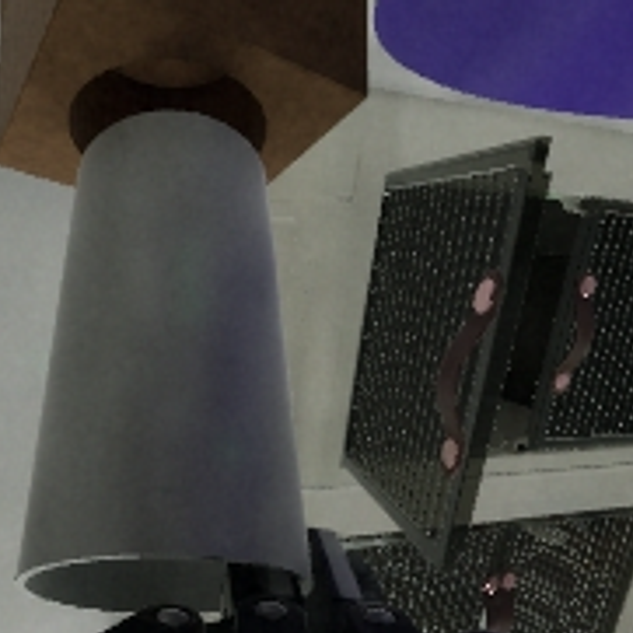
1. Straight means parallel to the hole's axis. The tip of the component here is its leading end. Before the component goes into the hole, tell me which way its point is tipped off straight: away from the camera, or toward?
Away
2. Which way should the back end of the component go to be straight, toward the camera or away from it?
Away from the camera, by 12.2°.
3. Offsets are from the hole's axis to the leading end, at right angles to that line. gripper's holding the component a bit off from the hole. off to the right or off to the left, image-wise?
to the right
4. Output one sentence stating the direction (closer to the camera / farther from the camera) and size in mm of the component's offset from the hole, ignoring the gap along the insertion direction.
The component is 7.2 mm closer to the camera.
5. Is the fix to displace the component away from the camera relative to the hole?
Yes
